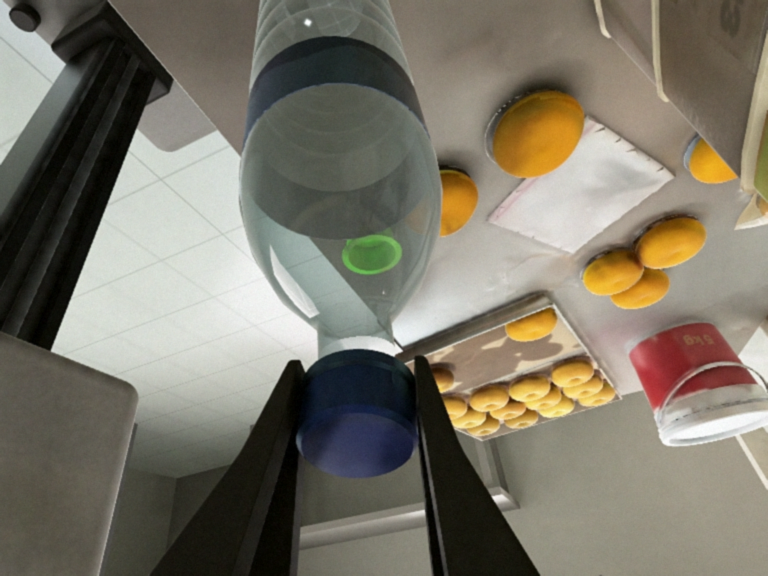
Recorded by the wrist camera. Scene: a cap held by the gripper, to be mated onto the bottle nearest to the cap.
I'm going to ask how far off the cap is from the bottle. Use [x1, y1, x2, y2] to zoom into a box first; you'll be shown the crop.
[270, 270, 500, 500]
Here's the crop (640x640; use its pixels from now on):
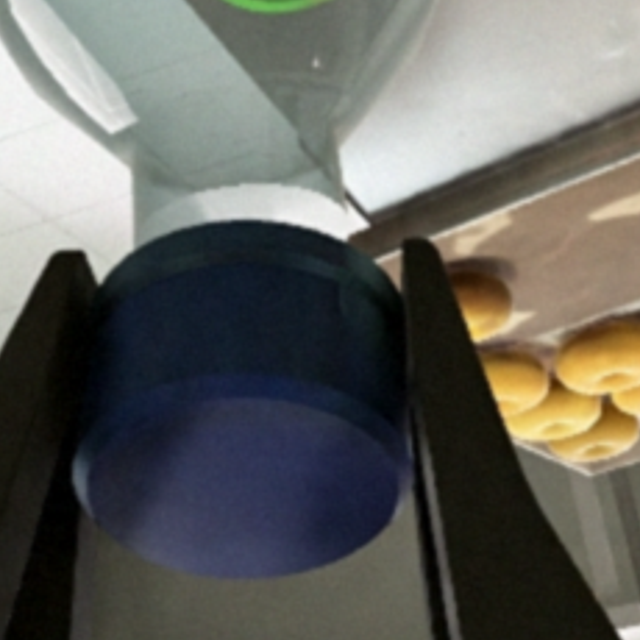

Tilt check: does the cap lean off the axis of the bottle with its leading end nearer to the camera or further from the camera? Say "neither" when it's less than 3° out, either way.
further

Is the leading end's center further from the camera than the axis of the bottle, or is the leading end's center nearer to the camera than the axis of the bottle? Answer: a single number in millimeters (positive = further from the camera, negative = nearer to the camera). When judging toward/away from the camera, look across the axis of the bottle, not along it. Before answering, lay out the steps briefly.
Leading end at [249, 333], bottle at [242, 239]
Gap along the axis ≈ 13.5 mm
Pushed straight on, it lands at [239, 225]
Its miss has a component of 13.9 px nearer to the camera
Scale that way ≈ 3.94 px/mm
Offset = 13.9 / 3.94 = 3.5 mm
So: -3.5

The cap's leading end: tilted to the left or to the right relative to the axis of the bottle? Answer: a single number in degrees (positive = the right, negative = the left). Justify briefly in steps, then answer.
Leading end at [249, 333]
20 mm back along its center line: [243, 495]
If it were straight, that would be at [265, 519]
The difference has a component of 19.3 px to the left
At about 10.12 px/mm, that's 19.3 / 10.12 = 1.9 mm
Its back end leans asin(1.9 / 20) = 5° that way, so its leading end points to the right
So: 5

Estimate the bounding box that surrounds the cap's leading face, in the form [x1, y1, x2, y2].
[88, 220, 407, 429]

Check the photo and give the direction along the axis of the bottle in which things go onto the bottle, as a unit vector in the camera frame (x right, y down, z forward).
[-0.12, -0.80, 0.59]

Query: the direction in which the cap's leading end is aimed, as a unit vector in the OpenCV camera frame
[-0.02, -0.60, 0.80]

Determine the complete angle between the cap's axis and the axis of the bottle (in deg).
18
